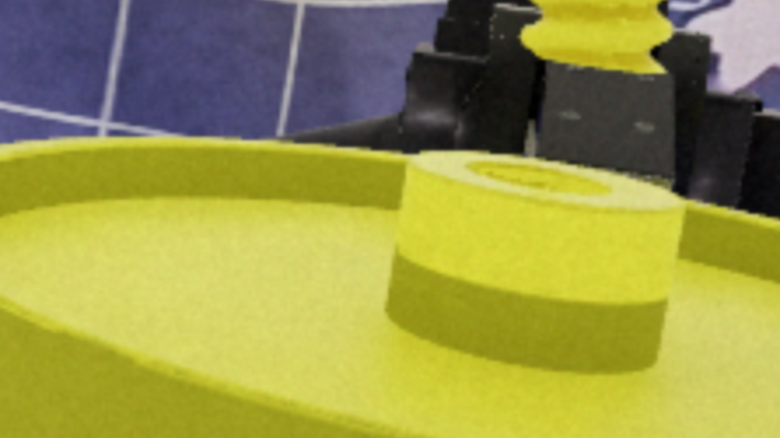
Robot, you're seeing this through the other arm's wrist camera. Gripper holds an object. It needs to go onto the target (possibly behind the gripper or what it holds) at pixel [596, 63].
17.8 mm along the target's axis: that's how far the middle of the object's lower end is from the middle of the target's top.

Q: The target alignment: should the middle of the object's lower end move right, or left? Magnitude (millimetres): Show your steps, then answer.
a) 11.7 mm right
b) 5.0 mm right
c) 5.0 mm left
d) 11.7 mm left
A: Leading end at (544, 178), target at (596, 63)
Gap along the axis ≈ 17.8 mm
Pushed straight on, it lands at (562, 61)
Its miss has a component of 34.0 px left
Scale that way ≈ 6.82 px/mm
Offset = 34.0 / 6.82 = 5.0 mm
Answer: b

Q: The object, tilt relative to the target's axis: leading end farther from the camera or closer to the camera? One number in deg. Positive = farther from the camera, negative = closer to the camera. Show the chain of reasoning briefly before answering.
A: Leading end at (544, 178)
30 mm back along its center line: (512, 368)
If it were straight, that would be at (515, 369)
The difference has a component of 0.4 px farther from the camera
At about 1.6 px/mm, that's 0.4 / 1.6 = 0.2 mm
Its tail end leans asin(0.2 / 30) = 0° that way
Answer: 0

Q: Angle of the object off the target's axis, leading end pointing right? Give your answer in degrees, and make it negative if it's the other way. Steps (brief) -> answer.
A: Leading end at (544, 178)
30 mm back along its center line: (512, 368)
If it were straight, that would be at (515, 369)
The difference has a component of 2.4 px left
At about 6.68 px/mm, that's 2.4 / 6.68 = 0.4 mm
Its tail end leans asin(0.4 / 30) = 1° that way, so its leading end points right
Answer: 1

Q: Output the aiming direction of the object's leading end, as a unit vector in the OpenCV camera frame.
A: [0.13, -0.98, -0.16]

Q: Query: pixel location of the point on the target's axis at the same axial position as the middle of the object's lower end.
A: (578, 177)
